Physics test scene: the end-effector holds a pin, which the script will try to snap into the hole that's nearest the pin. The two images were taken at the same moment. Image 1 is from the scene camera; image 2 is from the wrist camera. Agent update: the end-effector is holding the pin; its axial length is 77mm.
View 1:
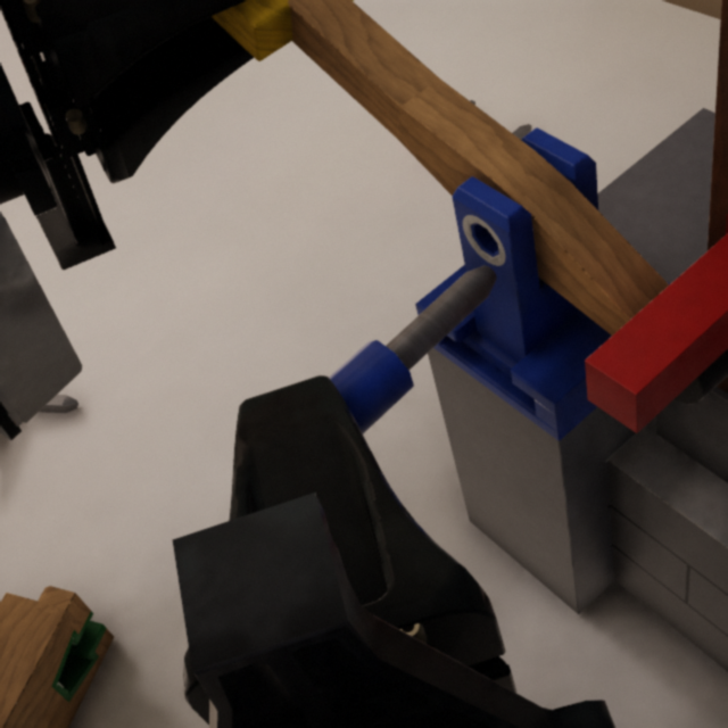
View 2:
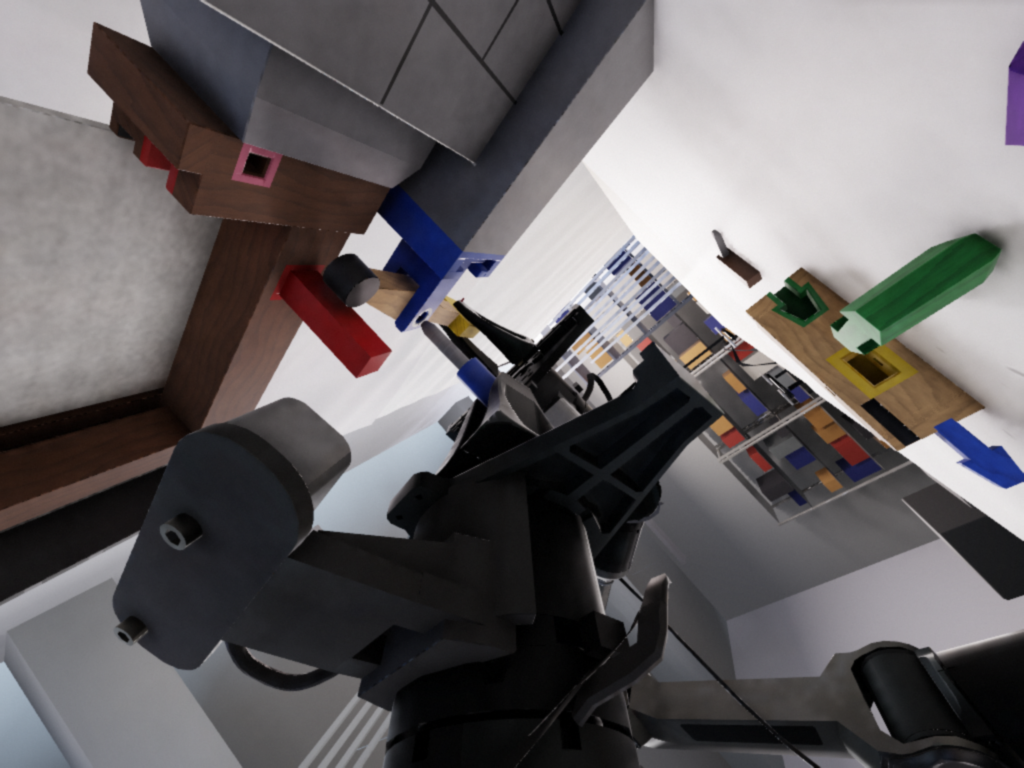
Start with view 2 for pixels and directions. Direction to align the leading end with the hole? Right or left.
Right
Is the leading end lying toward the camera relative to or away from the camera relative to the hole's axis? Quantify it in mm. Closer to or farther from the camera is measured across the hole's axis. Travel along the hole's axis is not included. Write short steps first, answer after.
View 2: leading end at (423, 323), hole at (422, 317)
View 1: leading end at (490, 272), hole at (484, 240)
Let g be the gap along the axis, d the offset away from view 2's camera, and s the offset to the right in view 2
s ≈ -1.6 mm
In view 2 it looks 2.6 mm out along the axis: 0.95 g + 0.32 d = 2.6
In view 1 it looks 7.0 mm across the axis (down is positive): -0.99 d + 0.16 s = 7.0
Solving: g = 5.2 mm, d = -7.3 mm
Answer: Toward, 7.3 mm
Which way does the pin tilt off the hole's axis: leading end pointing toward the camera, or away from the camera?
Away
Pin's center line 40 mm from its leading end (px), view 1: (374, 379)
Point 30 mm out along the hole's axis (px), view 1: (394, 312)
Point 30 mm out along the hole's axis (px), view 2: (458, 354)
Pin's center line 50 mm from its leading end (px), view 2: (485, 387)
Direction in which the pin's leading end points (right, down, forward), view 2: [-0.70, -0.71, 0.09]
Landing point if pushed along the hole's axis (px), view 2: (417, 316)
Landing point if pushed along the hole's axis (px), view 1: (505, 259)
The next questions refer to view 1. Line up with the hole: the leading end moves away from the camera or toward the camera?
Away
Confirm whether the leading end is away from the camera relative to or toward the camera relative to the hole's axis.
Toward
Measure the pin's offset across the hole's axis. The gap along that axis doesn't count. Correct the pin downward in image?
No
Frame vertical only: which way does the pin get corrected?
Toward the top
